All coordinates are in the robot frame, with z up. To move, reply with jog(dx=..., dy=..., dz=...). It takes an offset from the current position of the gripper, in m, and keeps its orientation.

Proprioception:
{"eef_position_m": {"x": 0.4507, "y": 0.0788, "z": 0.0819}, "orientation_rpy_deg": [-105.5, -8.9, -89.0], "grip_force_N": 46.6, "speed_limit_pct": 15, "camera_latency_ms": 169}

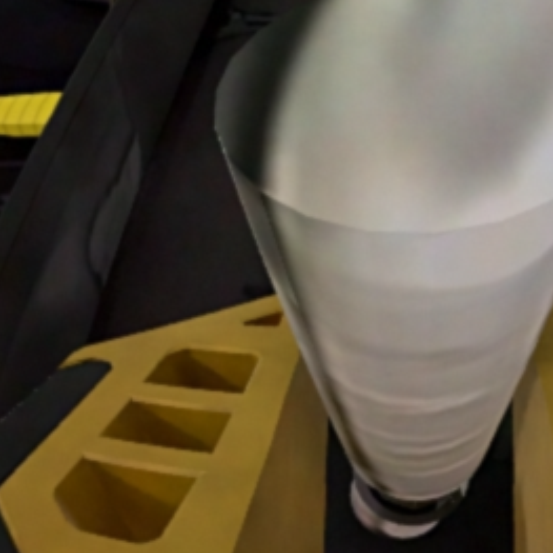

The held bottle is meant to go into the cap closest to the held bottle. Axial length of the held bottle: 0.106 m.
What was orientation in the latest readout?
[-105.5, -8.9, -89.0]
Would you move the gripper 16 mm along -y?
jog(dx=0.0000, dy=-0.0160, dz=0.0000)
